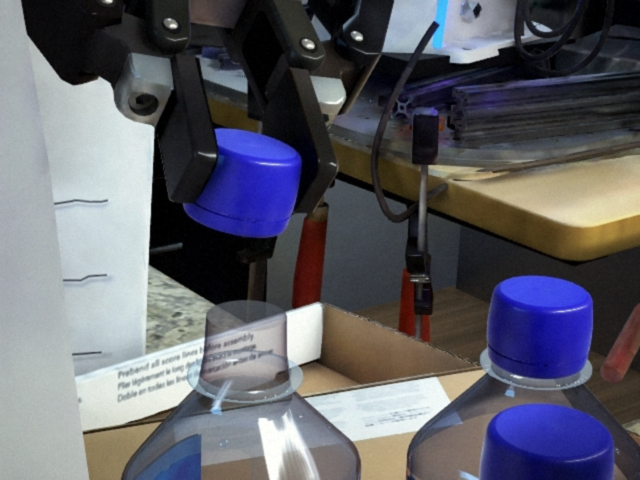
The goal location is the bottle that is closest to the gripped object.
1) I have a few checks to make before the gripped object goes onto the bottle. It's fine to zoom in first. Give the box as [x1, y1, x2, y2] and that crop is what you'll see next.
[70, 90, 360, 380]
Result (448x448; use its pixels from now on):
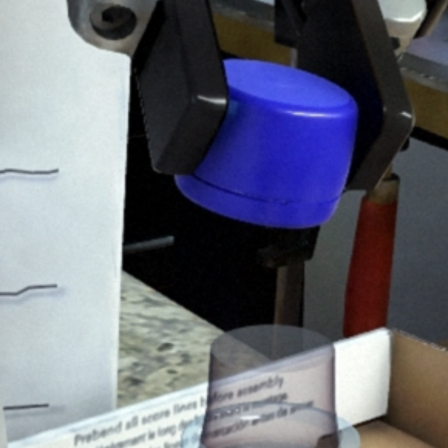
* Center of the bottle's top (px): x=272, y=347
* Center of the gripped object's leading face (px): x=253, y=198
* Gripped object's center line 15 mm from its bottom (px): x=272, y=119
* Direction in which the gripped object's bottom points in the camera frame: [-0.23, 0.92, 0.31]
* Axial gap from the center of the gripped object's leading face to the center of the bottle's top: 28.0 mm
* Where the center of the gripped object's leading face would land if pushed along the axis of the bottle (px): x=251, y=343
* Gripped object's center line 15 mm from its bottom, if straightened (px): x=255, y=117
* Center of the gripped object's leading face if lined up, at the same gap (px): x=276, y=202

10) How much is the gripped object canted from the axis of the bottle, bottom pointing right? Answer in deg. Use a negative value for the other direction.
-11

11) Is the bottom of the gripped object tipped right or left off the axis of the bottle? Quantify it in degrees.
11 degrees left
